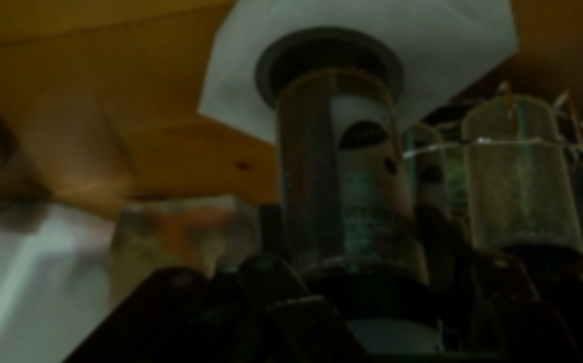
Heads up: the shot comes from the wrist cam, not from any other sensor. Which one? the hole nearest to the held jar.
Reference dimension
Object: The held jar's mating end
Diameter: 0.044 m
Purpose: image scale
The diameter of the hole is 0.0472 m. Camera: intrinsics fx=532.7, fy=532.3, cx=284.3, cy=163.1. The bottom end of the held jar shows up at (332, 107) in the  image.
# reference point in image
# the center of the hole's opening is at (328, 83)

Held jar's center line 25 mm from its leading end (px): (338, 159)
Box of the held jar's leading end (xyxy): [275, 64, 390, 143]
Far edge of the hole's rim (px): (326, 121)
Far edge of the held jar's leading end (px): (330, 143)
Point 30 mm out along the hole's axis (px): (323, 146)
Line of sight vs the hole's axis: 47.9°
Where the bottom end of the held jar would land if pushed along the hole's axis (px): (333, 84)

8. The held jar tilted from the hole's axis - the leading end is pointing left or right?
Left

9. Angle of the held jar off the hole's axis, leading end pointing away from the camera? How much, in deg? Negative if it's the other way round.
3.4

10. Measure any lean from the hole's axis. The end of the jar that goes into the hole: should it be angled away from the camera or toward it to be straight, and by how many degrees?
Toward the camera, 3.4°

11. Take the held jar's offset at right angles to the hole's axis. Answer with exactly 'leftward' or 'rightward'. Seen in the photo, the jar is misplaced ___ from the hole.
rightward
